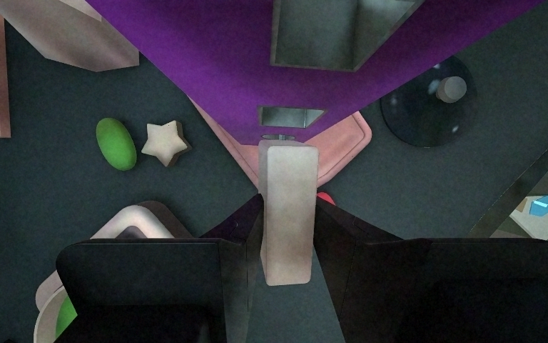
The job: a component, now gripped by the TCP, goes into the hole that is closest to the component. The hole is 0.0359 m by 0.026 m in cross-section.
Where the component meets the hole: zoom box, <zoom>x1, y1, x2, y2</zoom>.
<zoom>160, 63, 440, 343</zoom>
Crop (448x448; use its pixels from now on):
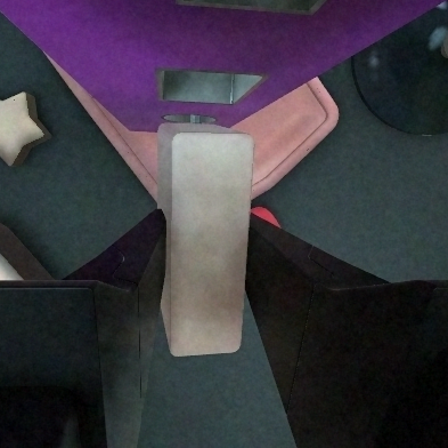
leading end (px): (200, 126)
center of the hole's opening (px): (204, 90)
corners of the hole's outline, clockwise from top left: (160, 69), (264, 76), (233, 104), (162, 99)
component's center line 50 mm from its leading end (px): (194, 269)
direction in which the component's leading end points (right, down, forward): [0.03, -0.97, -0.24]
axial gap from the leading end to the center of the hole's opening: 10.9 mm
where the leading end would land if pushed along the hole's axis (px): (202, 91)

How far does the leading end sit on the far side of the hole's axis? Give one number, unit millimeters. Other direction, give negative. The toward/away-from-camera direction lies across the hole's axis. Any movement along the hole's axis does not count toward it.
1.6

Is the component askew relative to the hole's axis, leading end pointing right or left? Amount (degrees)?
left, 1°

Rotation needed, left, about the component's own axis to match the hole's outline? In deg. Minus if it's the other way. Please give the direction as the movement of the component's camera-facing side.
9

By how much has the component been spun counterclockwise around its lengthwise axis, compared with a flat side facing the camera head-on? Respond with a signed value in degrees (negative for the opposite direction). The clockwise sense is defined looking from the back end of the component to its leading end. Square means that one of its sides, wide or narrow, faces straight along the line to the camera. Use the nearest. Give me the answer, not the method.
-15

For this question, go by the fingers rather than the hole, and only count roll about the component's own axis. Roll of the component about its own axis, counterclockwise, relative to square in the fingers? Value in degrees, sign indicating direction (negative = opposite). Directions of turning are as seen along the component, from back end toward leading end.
-9

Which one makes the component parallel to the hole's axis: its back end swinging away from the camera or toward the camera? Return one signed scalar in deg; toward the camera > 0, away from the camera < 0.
12

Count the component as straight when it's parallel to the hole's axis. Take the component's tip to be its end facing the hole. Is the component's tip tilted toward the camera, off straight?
Yes.
